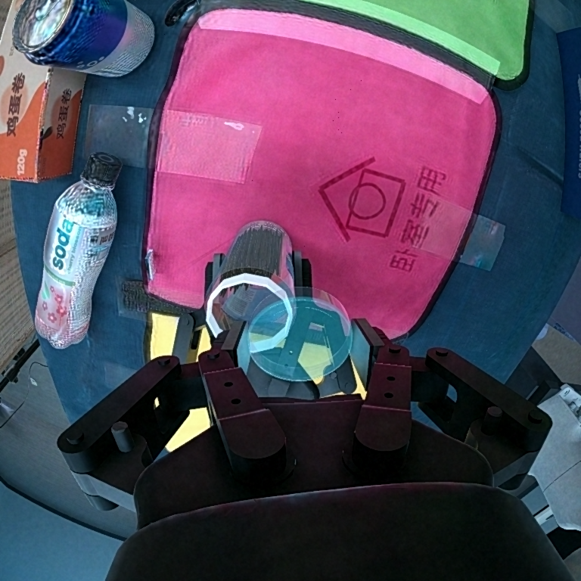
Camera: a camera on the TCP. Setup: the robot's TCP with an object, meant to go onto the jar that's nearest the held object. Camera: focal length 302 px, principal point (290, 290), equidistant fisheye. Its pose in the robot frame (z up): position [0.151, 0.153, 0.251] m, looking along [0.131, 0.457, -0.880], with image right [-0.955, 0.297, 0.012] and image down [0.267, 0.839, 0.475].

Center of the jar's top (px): (248, 319)
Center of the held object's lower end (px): (299, 330)
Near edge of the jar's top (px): (248, 280)
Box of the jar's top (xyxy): [206, 280, 291, 352]
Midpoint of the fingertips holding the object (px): (300, 340)
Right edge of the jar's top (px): (291, 322)
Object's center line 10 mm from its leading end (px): (300, 342)
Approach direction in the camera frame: [-0.01, -0.47, 0.88]
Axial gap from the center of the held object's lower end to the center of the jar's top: 6 mm
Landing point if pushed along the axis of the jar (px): (299, 324)
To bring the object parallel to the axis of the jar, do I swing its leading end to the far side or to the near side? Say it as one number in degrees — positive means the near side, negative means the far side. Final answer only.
0
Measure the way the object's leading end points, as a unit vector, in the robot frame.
[0.00, -0.01, -1.00]
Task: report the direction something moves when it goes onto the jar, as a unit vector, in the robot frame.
[0.00, 0.00, -1.00]
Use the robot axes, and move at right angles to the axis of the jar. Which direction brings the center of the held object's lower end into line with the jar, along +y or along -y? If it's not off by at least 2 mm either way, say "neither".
-y
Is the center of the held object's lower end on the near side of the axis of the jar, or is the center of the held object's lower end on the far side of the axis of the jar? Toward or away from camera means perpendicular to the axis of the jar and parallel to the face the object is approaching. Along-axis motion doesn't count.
Far side
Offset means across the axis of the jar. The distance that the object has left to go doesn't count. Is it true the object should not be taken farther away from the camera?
Yes
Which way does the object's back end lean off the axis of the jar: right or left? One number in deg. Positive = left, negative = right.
0
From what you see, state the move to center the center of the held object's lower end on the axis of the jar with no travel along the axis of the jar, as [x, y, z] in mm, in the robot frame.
[25.7, -11.8, 0.0]
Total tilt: 0°
